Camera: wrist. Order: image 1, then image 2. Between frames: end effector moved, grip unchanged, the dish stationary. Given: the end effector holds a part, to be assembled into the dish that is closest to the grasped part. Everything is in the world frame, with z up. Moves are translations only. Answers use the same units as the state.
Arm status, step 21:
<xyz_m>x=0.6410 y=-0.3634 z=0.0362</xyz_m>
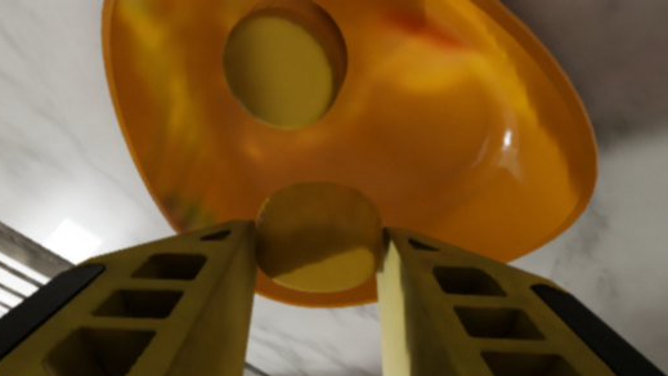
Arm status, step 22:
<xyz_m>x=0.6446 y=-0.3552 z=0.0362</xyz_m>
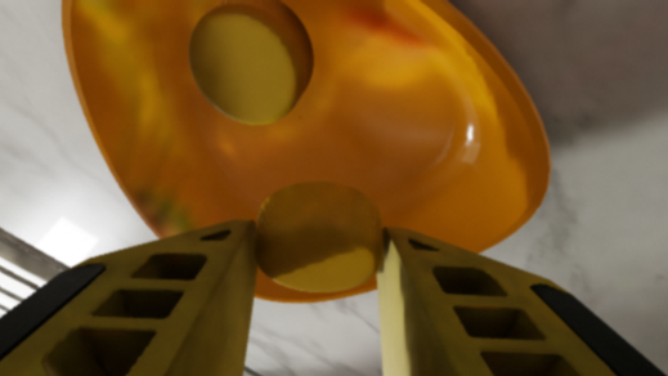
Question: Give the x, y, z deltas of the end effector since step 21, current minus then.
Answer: x=0.0036 y=0.0082 z=0.0000
